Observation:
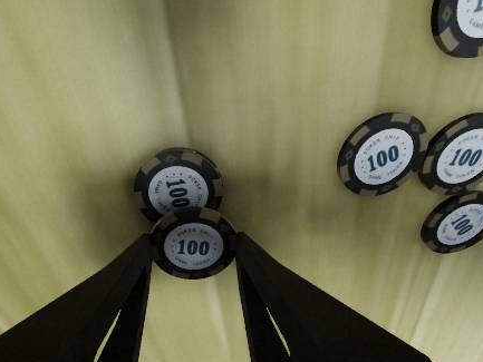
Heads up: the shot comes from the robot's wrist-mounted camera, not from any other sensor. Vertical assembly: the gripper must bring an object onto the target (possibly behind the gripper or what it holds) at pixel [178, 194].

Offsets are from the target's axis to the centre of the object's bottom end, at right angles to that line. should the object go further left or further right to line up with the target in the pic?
further left
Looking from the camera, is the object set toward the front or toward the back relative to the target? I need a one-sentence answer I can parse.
It is set toward the back.
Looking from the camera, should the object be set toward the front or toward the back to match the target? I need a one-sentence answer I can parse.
It should be set toward the front.
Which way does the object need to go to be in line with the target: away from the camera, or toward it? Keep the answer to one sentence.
It needs to go toward the camera.
